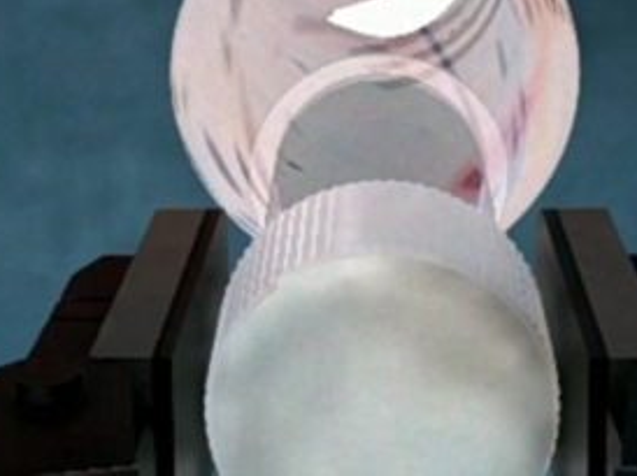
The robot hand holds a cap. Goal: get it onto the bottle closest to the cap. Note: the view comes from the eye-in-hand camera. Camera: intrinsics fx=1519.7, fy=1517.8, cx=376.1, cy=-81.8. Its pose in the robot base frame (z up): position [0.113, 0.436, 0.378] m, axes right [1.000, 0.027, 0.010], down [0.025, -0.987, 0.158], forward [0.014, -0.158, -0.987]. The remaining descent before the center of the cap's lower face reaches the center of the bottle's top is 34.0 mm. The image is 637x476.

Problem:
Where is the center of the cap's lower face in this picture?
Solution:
(382, 332)
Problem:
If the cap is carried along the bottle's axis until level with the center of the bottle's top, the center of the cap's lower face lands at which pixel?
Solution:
(378, 214)
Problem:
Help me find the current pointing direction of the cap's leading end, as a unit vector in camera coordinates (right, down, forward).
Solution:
[0.00, -0.17, 0.99]
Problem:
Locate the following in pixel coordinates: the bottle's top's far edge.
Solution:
(383, 306)
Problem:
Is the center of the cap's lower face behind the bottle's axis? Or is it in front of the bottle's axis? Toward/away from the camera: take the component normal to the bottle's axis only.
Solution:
Behind
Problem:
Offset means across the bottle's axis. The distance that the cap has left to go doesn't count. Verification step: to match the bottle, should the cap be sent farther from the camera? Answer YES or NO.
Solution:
NO
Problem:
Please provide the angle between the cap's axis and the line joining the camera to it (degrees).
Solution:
25 degrees
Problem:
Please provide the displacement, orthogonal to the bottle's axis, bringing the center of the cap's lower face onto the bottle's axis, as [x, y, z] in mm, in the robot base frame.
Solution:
[0.0, 4.2, 0.0]
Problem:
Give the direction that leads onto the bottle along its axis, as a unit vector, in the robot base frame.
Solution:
[0.00, 0.00, -1.00]
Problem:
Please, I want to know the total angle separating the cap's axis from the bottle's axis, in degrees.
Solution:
1 degree
